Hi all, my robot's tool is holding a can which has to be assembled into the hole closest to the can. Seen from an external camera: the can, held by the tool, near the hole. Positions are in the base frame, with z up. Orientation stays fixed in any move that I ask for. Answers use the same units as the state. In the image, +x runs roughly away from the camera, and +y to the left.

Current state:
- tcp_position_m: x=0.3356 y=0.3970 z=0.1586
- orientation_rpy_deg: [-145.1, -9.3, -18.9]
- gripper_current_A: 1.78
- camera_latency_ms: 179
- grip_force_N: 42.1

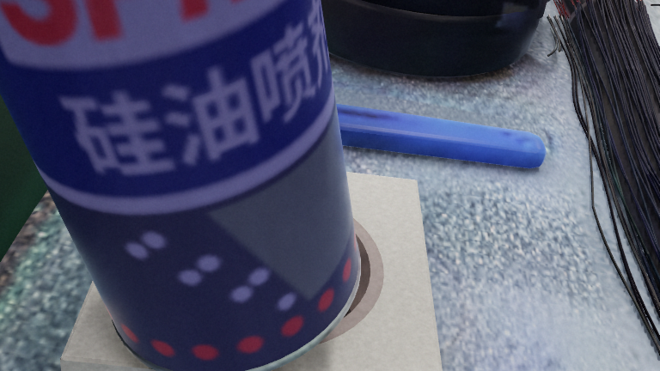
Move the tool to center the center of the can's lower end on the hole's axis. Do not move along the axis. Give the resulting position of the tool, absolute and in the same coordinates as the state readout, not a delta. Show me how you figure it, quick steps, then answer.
Now at x=0.3356 y=0.3970 z=0.1586
Move by x=0.0249 y=-0.0051 z=0.0000
x: 0.3356 + 0.0249 = 0.3605
y: 0.3970 - 0.0051 = 0.3919
z: 0.1586 + 0.0000 = 0.1586
Answer: x=0.3605 y=0.3919 z=0.1586
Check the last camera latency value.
179 ms
